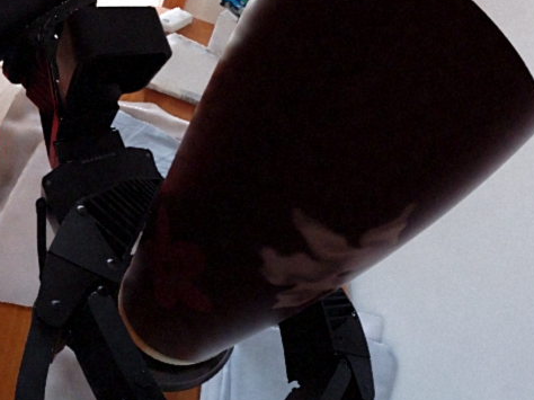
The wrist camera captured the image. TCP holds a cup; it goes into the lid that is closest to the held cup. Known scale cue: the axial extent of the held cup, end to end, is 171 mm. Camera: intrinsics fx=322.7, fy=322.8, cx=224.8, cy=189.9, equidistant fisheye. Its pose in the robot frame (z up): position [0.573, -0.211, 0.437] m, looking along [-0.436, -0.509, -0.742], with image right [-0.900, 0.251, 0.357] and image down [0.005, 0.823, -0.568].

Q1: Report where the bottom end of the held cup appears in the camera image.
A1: [175, 309]

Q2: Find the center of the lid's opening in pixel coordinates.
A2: [170, 315]

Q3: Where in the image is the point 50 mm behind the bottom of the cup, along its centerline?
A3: [216, 264]

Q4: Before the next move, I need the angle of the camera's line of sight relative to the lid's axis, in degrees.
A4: 19°

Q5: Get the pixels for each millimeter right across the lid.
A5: 1.7

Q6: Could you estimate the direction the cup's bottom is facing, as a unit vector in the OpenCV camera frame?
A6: [-0.47, 0.66, 0.59]

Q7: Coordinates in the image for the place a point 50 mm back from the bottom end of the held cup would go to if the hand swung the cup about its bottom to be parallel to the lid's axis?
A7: [202, 278]

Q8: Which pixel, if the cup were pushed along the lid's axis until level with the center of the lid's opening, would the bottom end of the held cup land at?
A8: [170, 314]

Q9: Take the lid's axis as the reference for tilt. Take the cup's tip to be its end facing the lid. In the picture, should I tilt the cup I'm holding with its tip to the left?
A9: No

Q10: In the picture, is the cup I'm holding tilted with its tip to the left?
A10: Yes

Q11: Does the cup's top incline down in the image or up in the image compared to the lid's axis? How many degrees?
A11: up, 9°

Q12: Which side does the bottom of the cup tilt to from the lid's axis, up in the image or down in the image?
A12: down

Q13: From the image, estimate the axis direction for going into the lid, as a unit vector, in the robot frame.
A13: [0.00, 0.00, -1.00]

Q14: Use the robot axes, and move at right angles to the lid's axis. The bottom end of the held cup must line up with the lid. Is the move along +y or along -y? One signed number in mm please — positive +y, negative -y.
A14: 0.3

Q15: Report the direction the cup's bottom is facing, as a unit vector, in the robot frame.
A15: [0.17, 0.12, -0.98]
